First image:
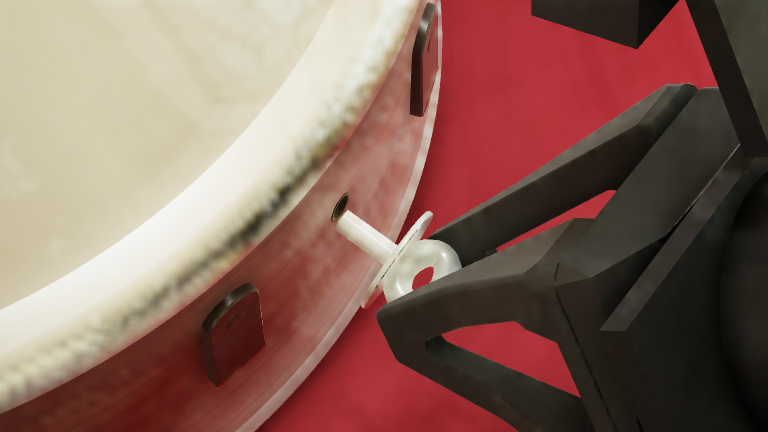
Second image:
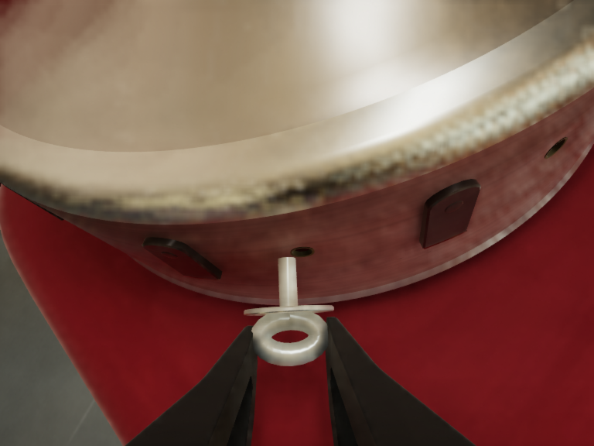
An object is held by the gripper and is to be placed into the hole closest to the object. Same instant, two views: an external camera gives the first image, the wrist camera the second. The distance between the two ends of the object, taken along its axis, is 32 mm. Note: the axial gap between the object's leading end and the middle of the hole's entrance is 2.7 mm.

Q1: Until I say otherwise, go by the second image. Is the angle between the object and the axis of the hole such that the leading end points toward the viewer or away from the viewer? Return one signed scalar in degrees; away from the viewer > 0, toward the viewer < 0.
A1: -12

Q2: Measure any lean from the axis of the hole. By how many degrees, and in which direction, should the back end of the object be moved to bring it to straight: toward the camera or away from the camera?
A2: 12°, toward the camera

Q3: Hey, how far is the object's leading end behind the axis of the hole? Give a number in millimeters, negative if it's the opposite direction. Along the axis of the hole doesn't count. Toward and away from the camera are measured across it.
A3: -2

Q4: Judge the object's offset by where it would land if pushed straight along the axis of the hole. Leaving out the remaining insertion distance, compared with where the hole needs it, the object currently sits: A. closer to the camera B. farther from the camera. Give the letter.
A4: A

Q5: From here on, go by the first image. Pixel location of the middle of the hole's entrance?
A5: (341, 207)

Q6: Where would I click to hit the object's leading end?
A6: (341, 219)

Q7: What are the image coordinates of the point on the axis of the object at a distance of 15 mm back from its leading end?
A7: (393, 257)

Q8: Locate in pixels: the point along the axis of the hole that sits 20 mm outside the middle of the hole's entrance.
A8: (414, 246)

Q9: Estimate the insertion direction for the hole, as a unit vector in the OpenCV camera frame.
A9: [-0.86, -0.45, 0.24]

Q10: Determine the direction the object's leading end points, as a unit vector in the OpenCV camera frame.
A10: [-0.81, -0.58, 0.09]

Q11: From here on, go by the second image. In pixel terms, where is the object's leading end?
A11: (286, 258)

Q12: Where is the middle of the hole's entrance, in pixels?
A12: (302, 252)

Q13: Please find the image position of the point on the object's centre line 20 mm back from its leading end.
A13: (289, 324)

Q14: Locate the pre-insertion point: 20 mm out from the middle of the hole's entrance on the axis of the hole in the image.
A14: (306, 314)

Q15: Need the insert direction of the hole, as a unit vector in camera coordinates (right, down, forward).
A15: [-0.06, -0.88, 0.46]

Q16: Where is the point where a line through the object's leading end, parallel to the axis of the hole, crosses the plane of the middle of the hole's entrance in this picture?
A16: (286, 250)

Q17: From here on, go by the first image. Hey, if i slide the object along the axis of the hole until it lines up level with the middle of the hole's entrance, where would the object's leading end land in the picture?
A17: (331, 214)

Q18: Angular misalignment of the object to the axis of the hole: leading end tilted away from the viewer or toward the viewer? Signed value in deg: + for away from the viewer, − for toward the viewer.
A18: -9

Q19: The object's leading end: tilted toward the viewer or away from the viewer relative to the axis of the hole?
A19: toward
